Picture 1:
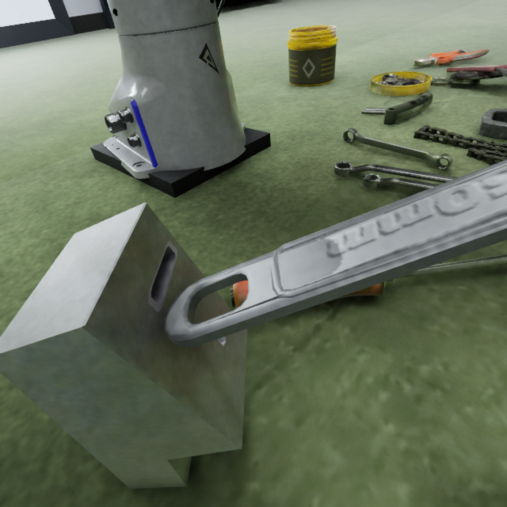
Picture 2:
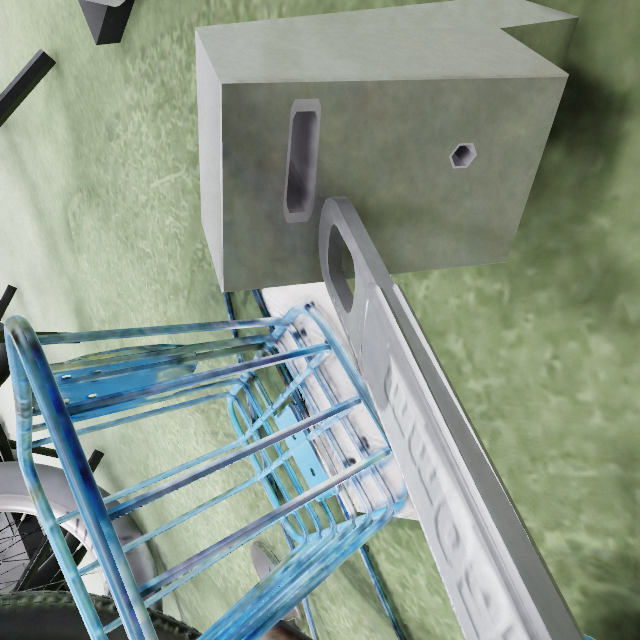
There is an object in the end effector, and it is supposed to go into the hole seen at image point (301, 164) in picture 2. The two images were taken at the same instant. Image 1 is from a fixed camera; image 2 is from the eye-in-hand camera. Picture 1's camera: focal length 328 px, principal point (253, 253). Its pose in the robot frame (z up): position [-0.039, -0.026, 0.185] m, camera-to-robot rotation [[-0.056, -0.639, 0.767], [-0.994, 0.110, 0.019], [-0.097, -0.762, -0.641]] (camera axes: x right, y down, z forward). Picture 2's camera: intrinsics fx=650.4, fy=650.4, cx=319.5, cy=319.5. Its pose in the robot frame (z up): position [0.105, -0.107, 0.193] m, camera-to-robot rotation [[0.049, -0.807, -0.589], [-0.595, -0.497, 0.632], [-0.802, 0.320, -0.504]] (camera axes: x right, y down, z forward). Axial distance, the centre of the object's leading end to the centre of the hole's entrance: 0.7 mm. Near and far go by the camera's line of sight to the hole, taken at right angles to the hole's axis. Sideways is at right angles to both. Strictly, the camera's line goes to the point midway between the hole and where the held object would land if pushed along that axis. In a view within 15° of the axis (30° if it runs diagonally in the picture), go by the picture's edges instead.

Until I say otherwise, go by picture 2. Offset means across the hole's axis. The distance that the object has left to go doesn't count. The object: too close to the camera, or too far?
Too far
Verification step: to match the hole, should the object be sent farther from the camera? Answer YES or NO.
NO
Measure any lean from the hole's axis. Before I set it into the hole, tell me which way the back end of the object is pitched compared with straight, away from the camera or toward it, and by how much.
Toward the camera by 2°
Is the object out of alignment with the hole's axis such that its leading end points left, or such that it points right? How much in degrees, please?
2° right
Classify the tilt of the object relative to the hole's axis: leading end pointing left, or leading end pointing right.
Right
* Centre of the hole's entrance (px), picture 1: (164, 273)
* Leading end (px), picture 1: (168, 321)
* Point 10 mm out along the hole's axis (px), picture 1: (188, 264)
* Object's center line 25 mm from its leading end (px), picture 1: (234, 297)
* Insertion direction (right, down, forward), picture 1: [-0.90, 0.31, 0.30]
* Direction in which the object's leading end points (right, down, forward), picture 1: [-0.88, 0.36, 0.31]
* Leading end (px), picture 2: (326, 222)
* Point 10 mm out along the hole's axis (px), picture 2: (313, 185)
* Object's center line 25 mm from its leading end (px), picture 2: (354, 281)
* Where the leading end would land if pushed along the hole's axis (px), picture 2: (325, 221)
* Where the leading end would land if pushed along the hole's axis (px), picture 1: (166, 321)
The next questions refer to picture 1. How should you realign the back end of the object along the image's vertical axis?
Tilt it down
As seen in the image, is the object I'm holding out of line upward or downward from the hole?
downward
